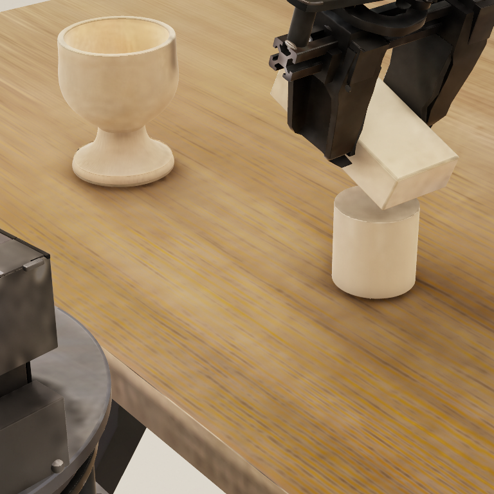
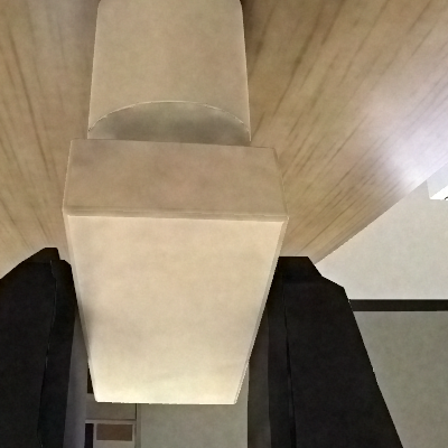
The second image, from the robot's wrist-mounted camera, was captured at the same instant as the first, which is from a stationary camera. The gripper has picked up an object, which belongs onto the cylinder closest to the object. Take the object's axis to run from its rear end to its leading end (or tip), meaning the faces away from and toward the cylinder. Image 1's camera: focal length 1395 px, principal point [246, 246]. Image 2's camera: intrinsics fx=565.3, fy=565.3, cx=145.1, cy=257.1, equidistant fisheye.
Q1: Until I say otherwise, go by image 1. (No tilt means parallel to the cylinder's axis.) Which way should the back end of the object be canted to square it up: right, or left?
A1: It should be canted left.

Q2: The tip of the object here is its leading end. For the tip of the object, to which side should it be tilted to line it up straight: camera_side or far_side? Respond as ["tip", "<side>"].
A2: ["tip", "camera_side"]

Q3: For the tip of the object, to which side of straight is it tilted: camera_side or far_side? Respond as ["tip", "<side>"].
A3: ["tip", "far_side"]

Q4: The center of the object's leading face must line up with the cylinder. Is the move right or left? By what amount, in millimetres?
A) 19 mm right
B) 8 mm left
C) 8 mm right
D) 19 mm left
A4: C

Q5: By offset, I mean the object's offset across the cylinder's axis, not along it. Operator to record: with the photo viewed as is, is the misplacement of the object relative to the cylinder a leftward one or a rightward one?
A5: Leftward

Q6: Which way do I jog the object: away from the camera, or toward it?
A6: toward
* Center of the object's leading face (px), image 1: [356, 140]
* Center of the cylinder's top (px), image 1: [377, 202]
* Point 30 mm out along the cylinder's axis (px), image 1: [380, 121]
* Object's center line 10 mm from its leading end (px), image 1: [366, 118]
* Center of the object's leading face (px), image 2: [170, 266]
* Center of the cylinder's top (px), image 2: [168, 143]
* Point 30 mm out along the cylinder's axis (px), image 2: [168, 311]
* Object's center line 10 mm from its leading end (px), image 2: [169, 312]
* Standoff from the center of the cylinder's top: 20 mm
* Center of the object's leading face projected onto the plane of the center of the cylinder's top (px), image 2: [170, 166]
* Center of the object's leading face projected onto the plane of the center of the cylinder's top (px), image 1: [355, 193]

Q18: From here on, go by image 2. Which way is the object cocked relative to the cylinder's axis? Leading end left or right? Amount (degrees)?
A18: 0 degrees
